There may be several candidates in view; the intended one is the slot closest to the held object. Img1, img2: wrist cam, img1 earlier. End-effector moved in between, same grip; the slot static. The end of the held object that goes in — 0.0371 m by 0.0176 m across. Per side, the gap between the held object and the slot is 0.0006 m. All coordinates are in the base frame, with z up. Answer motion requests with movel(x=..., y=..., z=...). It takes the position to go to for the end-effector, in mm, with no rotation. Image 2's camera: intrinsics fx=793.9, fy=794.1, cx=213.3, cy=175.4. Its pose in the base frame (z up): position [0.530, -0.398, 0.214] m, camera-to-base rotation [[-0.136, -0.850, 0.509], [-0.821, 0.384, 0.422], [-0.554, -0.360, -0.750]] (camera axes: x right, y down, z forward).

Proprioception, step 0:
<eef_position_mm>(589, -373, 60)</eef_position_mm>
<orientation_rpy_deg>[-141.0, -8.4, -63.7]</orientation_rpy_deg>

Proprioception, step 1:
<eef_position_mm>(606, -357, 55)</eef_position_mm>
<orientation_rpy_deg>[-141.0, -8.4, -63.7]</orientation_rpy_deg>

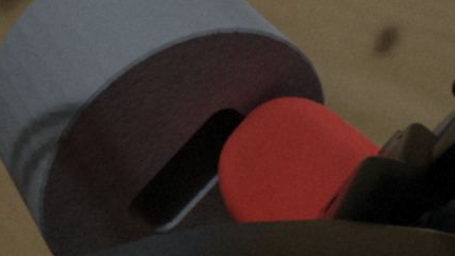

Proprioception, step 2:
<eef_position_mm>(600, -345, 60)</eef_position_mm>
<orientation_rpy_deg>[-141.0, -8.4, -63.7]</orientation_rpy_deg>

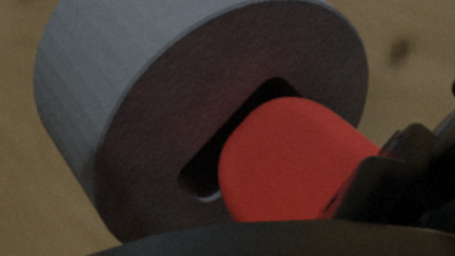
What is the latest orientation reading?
[-141.0, -8.4, -63.7]
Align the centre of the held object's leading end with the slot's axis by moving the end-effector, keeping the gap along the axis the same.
movel(x=598, y=-341, z=61)
